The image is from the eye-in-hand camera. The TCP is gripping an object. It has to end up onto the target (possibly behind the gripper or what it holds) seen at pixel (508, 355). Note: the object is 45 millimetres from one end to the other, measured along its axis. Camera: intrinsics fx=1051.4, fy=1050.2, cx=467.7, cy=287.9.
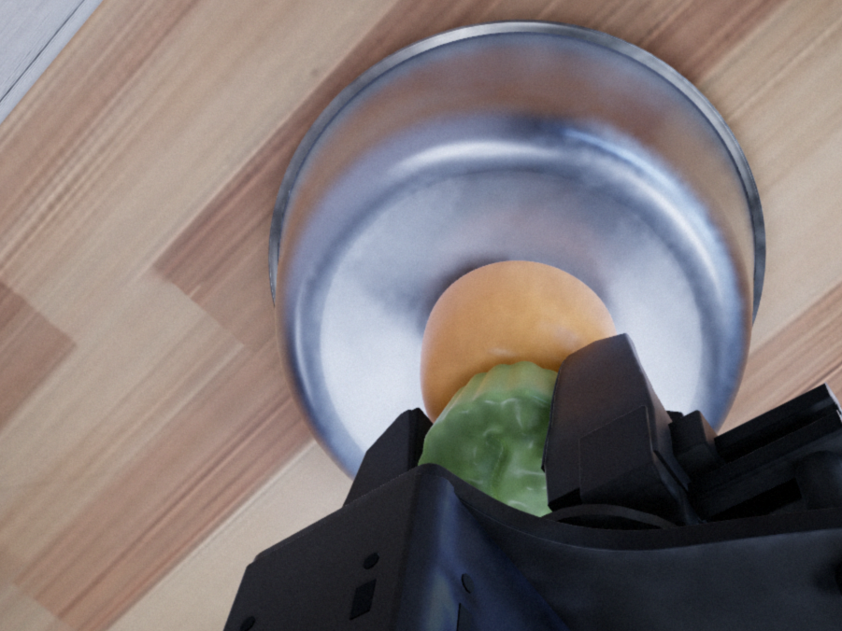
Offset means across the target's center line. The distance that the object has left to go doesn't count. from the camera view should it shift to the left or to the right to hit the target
to the left
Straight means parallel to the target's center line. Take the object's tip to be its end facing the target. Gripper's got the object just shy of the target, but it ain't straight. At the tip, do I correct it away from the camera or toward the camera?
Away
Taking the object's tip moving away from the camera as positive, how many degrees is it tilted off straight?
-8°
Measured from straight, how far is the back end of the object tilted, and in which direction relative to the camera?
8°, away from the camera
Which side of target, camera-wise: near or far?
Near.
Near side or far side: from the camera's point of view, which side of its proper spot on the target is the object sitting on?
Near side
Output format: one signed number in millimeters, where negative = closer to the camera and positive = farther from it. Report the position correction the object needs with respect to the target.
5
